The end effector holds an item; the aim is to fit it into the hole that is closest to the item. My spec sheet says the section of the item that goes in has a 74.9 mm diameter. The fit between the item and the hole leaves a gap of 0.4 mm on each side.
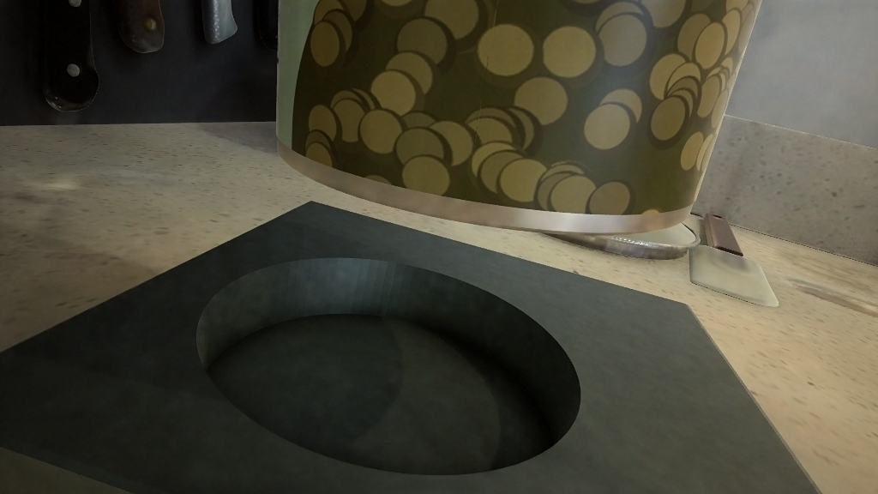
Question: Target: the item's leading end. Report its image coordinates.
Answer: (481, 165)
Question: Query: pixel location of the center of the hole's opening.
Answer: (399, 332)
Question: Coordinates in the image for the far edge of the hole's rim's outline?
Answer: (420, 267)
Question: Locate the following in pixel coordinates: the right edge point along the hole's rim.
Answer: (577, 375)
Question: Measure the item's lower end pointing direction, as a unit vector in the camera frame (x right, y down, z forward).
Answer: [-0.13, 0.92, 0.36]
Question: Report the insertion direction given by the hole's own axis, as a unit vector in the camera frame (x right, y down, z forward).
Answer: [-0.22, 0.92, 0.32]
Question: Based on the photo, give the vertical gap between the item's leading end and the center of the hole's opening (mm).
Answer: 36.6 mm
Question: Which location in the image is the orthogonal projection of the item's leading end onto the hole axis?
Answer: (438, 159)
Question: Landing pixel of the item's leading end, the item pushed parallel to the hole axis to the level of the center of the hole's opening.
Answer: (438, 331)
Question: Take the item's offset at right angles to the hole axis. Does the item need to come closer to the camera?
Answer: Yes.
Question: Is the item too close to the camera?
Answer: No.
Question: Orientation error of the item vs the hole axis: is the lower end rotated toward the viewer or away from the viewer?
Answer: away
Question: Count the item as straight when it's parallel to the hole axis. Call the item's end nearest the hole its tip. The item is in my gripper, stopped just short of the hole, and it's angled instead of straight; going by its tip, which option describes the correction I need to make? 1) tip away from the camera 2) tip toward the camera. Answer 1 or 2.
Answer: 2
